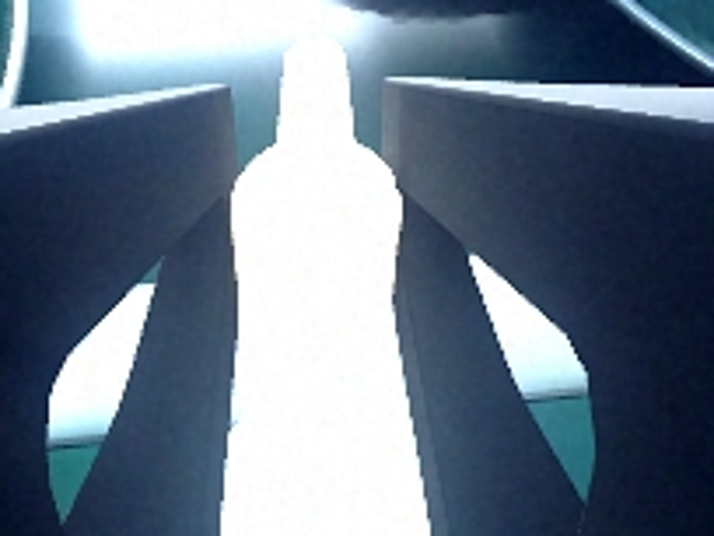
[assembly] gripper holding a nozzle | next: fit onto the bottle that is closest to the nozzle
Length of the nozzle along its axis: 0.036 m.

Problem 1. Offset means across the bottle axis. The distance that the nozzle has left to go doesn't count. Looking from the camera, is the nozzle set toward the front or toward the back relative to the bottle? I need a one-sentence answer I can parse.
It is set toward the back.

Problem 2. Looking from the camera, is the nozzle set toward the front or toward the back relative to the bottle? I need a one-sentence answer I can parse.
It is set toward the back.

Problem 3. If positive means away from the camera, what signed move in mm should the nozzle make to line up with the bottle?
-3.6 mm

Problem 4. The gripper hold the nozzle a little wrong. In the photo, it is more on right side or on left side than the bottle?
Left side
